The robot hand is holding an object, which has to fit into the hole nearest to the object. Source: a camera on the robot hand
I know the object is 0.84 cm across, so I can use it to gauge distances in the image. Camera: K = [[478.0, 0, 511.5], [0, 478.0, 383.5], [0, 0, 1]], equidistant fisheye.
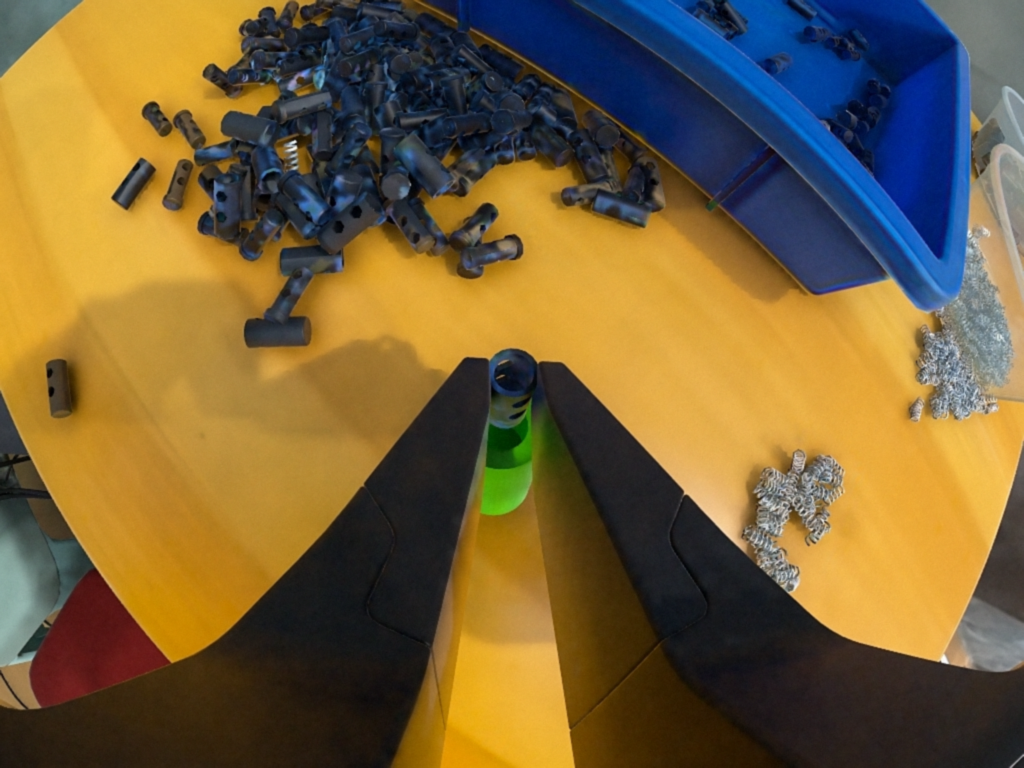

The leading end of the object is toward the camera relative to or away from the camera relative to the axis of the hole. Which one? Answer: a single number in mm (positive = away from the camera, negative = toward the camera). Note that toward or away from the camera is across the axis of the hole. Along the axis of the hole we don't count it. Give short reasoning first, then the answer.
Leading end at [504, 408], hole at [500, 424]
Gap along the axis ≈ 3.8 mm
Pushed straight in, it lands at [503, 417]
Its miss has a component of 8.2 px away from the camera
Scale that way ≈ 4.47 px/mm
Offset = 8.2 / 4.47 = 1.8 mm
=> 1.8

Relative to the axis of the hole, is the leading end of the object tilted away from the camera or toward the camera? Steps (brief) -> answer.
Leading end at [504, 408]
10 mm back along its center line: [509, 390]
If it were straight, that would be at [508, 381]
The difference has a component of 7.7 px toward the camera
At about 4.91 px/mm, that's 7.7 / 4.91 = 1.6 mm
Its back end leans asin(1.6 / 10) = 9° that way, so its leading end points away from the camera
=> Away

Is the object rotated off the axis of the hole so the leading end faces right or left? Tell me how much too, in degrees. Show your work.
Leading end at [504, 408]
10 mm back along its center line: [509, 390]
If it were straight, that would be at [508, 381]
The difference has a component of 1.9 px right
At about 5.71 px/mm, that's 1.9 / 5.71 = 0.3 mm
Its back end leans asin(0.3 / 10) = 2° that way, so its leading end points left
=> 2 degrees left
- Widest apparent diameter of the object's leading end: 44 px
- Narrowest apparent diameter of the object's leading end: 41 px
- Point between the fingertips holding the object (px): [504, 385]
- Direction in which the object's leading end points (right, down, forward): [-0.09, 0.36, 0.93]
